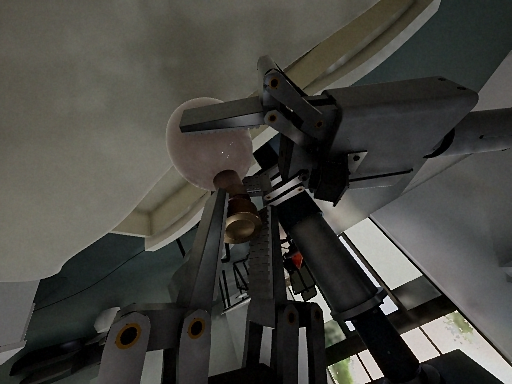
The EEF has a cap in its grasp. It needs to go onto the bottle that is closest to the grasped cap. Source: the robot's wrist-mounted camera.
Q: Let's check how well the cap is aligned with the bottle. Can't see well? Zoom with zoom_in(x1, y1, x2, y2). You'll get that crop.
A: zoom_in(180, 160, 280, 260)
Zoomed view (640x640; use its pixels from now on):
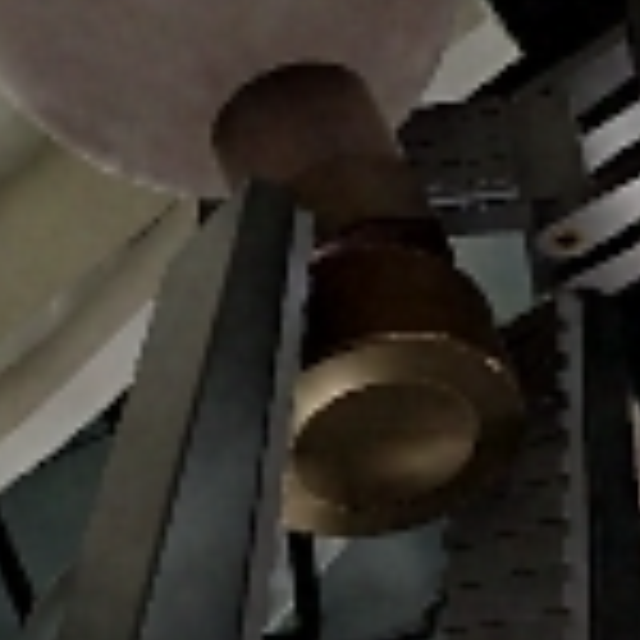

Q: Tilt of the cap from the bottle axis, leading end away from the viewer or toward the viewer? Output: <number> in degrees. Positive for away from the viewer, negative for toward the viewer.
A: 17

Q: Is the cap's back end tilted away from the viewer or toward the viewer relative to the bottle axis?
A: Toward

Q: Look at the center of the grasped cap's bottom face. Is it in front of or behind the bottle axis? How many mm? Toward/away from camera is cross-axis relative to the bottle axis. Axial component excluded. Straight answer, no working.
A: 2 mm in front

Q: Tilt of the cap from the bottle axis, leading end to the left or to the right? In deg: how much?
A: 7° right

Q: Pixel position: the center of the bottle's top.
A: (363,282)

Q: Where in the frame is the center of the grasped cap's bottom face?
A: (364,347)

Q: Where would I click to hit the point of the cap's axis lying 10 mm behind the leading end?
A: (379,414)

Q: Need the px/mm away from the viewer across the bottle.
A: 4.7

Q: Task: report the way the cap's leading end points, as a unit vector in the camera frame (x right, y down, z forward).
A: [-0.24, -0.58, 0.78]

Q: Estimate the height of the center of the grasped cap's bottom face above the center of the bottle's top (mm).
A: 9

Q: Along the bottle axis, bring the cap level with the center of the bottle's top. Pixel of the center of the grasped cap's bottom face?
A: (337,282)
